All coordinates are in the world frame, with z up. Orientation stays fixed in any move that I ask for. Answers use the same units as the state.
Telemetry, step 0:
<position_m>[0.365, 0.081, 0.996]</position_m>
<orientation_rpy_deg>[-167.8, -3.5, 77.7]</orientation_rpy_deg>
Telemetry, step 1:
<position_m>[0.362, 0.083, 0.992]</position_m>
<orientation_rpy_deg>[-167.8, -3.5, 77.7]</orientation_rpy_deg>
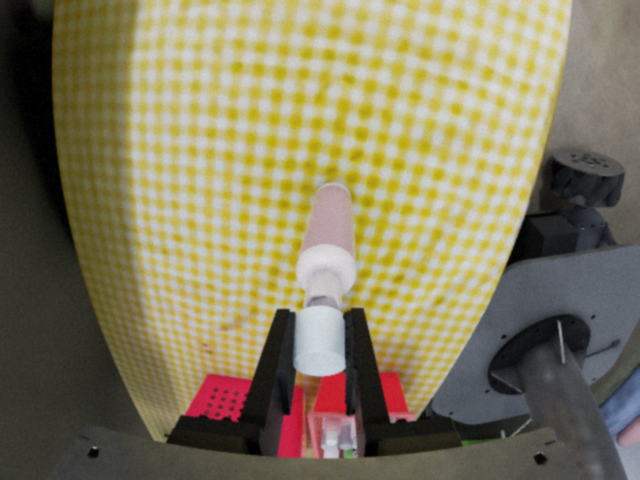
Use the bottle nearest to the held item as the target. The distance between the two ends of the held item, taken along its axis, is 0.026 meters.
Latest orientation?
[-167.8, -3.5, 77.7]
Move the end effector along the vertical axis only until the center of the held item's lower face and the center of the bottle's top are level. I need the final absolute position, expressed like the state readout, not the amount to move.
[0.362, 0.083, 0.982]
